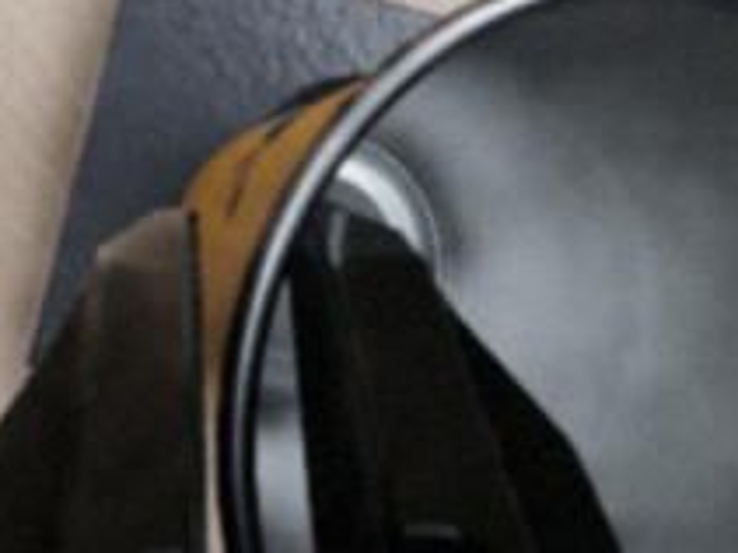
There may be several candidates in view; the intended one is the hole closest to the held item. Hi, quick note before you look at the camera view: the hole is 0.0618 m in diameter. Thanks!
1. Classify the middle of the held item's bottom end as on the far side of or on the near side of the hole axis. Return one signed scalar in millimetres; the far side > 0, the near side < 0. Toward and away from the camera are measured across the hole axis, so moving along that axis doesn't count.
-16
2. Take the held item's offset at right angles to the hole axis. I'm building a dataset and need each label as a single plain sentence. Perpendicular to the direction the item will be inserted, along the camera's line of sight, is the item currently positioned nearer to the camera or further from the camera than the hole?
It is positioned nearer to the camera.
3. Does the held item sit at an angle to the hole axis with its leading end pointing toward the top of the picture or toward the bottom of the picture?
up
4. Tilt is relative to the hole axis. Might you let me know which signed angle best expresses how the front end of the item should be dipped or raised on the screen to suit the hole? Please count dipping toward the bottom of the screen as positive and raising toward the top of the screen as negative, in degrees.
+8°
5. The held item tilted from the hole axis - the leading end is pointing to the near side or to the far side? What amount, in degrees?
far side, 1°
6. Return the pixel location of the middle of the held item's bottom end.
(310, 264)
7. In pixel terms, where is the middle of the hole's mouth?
(372, 219)
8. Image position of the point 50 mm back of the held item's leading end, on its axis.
(409, 307)
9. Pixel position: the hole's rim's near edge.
(229, 234)
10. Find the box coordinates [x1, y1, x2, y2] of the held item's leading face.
[168, 119, 445, 413]
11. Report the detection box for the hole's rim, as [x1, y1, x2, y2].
[228, 74, 508, 374]
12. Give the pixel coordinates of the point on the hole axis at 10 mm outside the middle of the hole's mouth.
(390, 216)
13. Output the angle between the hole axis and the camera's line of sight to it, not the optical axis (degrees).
21°
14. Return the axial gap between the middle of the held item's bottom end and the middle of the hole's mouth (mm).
4 mm
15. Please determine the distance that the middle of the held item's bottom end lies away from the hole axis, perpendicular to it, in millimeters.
18 mm
